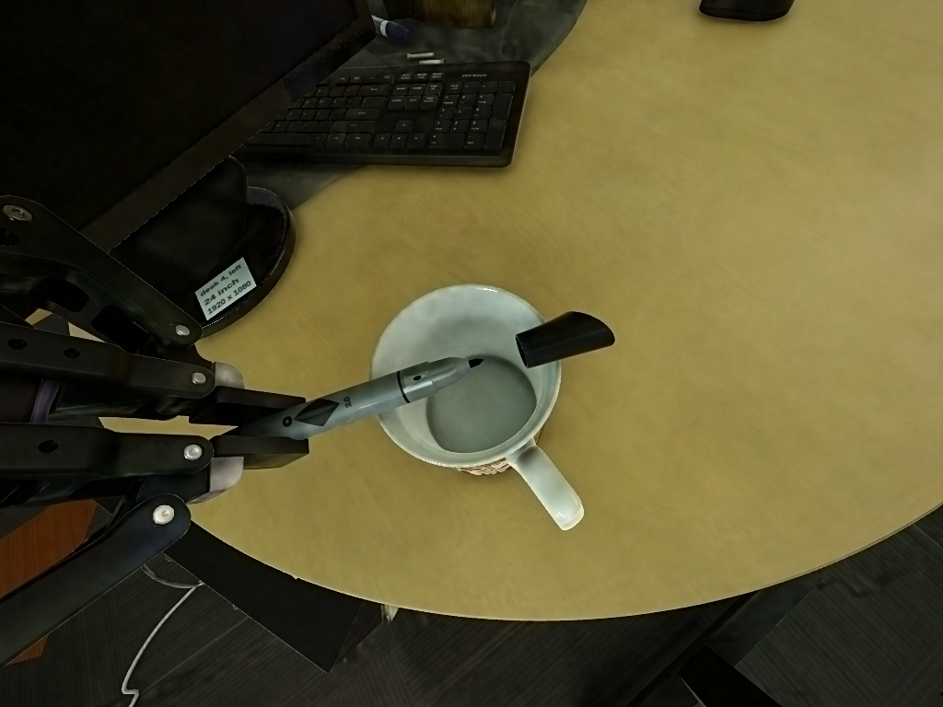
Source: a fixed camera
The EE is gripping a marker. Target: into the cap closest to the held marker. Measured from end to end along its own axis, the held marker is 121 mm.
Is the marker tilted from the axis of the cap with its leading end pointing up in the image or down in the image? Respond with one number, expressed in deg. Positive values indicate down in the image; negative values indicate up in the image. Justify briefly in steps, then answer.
Leading end at (484, 359)
50 mm back along its center line: (377, 395)
If it were straight, that would be at (377, 393)
The difference has a component of 2.0 px down in the image
At about 2.25 px/mm, that's 2.0 / 2.25 = 0.9 mm
Its rear end leans asin(0.9 / 50) = 1° that way, so its leading end points up in the image
Answer: -1
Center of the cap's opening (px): (521, 351)
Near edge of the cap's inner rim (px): (523, 351)
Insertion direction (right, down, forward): [0.95, -0.31, -0.02]
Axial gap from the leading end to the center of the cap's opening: 16.6 mm
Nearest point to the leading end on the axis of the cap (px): (485, 363)
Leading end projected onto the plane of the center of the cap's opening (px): (520, 347)
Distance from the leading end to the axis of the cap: 1.8 mm
